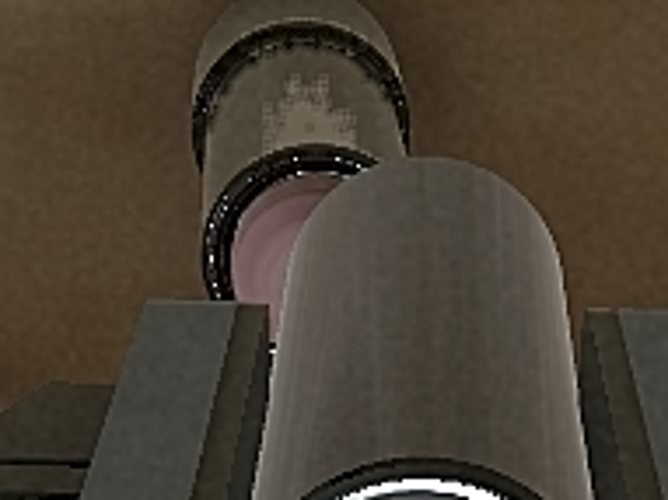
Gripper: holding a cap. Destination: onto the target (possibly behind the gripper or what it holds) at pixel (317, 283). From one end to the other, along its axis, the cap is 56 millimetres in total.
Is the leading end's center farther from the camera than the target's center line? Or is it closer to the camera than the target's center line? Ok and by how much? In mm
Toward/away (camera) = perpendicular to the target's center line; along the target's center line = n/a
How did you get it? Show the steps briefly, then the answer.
Leading end at [424, 289], target at [317, 283]
Gap along the axis ≈ 0.9 mm
Pushed straight on, it lands at [423, 286]
Its miss has a component of 20.6 px farther from the camera
Scale that way ≈ 14.37 px/mm
Offset = 20.6 / 14.37 = 1.4 mm
Final answer: Farther, 1.4 mm

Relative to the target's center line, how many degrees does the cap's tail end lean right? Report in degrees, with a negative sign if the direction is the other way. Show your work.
Leading end at [424, 289]
30 mm back along its center line: [423, 447]
If it were straight, that would be at [456, 427]
The difference has a component of 35.8 px left
At about 17.62 px/mm, that's 35.8 / 17.62 = 2.0 mm
Its tail end leans asin(2.0 / 30) = 4° that way, so its leading end points right
Final answer: -4
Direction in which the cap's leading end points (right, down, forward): [-0.03, -0.17, 0.99]
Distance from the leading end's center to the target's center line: 7.2 mm
